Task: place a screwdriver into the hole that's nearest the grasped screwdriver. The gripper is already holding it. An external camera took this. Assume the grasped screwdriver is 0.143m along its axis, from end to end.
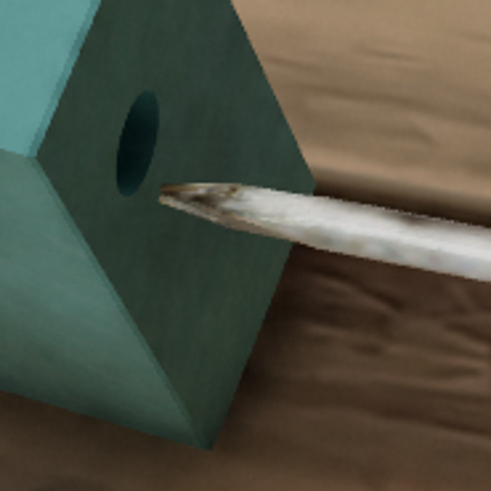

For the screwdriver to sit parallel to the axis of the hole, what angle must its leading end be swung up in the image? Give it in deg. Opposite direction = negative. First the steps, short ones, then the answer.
Leading end at (159, 192)
20 mm back along its center line: (375, 234)
If it were straight, that would be at (367, 249)
The difference has a component of 16.5 px up in the image
At about 11.42 px/mm, that's 16.5 / 11.42 = 1.4 mm
Its back end leans asin(1.4 / 20) = 4° that way, so its leading end points down in the image
=> +4
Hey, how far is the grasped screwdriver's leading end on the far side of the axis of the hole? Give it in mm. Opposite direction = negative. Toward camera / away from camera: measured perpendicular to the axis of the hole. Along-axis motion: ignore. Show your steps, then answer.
Leading end at (159, 192), hole at (137, 143)
Gap along the axis ≈ 2.0 mm
Pushed straight in, it lands at (139, 186)
Its miss has a component of 12.9 px away from the camera
Scale that way ≈ 3.82 px/mm
Offset = 12.9 / 3.82 = 3.4 mm
=> +3.4
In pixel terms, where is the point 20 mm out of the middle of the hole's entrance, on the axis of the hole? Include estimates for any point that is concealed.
(346, 200)
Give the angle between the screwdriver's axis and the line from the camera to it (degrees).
75
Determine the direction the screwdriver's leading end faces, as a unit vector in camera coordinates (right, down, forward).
[-0.96, -0.17, 0.22]
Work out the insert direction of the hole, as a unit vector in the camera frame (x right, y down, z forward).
[-0.93, -0.23, 0.30]
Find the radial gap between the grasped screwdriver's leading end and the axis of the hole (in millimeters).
5.0
